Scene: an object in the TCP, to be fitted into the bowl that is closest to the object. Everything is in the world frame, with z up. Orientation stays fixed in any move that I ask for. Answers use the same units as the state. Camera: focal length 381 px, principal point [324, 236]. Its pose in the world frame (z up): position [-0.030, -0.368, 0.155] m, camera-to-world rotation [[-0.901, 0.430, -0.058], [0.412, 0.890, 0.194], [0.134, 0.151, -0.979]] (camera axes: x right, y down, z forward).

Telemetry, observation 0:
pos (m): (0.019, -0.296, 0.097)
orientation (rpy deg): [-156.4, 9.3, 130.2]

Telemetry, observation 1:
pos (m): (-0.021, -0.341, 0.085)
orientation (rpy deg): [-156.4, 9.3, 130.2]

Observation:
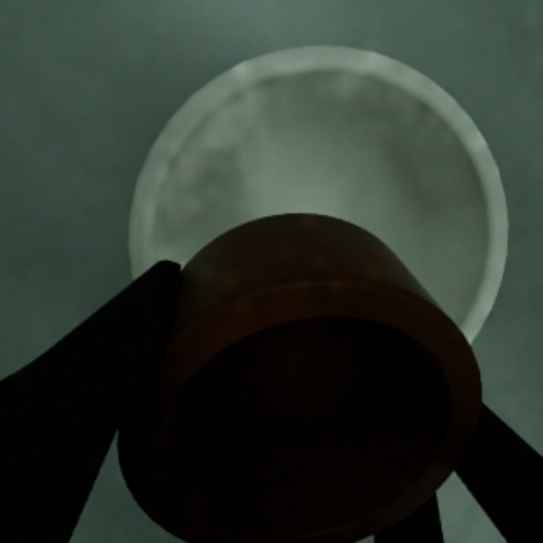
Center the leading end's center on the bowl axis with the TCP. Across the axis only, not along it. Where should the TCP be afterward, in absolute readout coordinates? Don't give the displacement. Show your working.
Now at (-0.021, -0.341, 0.085)
Move by (-0.014, -0.006, 0.000)
x: -0.021 - 0.014 = -0.035
y: -0.341 - 0.006 = -0.347
z: 0.085 + 0.000 = 0.085
So: (-0.035, -0.347, 0.085)

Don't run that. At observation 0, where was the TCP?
(0.019, -0.296, 0.097)
